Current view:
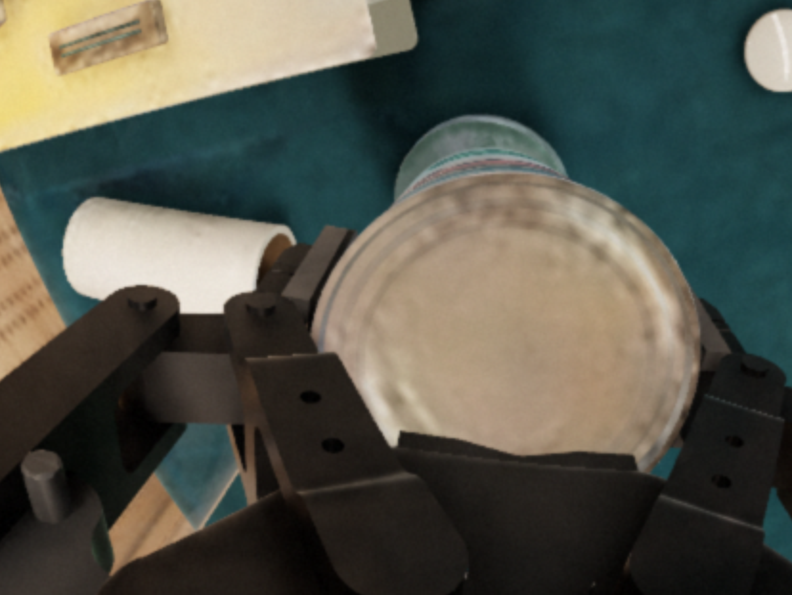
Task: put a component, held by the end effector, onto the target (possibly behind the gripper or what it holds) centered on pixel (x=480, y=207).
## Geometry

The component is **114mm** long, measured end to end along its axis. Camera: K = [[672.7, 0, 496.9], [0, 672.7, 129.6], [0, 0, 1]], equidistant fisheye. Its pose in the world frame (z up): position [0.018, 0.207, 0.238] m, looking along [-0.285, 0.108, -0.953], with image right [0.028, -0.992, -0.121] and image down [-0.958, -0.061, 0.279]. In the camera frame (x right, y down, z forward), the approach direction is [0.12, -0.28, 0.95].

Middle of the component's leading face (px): (488, 245)
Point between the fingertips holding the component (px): (499, 293)
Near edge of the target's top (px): (507, 124)
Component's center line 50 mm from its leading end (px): (495, 280)
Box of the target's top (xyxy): [393, 120, 570, 285]
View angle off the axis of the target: 24°
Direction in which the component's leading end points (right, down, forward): [-0.05, -0.01, 1.00]
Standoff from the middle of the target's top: 30 mm
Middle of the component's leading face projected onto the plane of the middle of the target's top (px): (499, 210)
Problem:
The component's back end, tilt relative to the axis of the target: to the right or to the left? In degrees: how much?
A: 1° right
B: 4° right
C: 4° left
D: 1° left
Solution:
B
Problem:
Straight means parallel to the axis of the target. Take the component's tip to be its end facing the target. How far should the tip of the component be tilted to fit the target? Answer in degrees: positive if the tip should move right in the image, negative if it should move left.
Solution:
+4°
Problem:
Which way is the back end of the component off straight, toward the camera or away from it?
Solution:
Toward the camera, by 18°.
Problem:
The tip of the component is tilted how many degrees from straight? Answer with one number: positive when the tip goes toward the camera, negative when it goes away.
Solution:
-18°
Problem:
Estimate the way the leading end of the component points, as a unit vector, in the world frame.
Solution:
[-0.28, 0.16, -0.95]
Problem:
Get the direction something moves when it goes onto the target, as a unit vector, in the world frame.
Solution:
[0.00, 0.00, -1.00]
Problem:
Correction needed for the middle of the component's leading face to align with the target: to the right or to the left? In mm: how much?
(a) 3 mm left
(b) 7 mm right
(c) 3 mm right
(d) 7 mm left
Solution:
d
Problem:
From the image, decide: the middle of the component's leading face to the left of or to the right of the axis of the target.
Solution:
Right
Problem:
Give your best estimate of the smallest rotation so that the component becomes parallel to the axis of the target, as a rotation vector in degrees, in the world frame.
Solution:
[-9, -16, 0]
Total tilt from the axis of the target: 19°
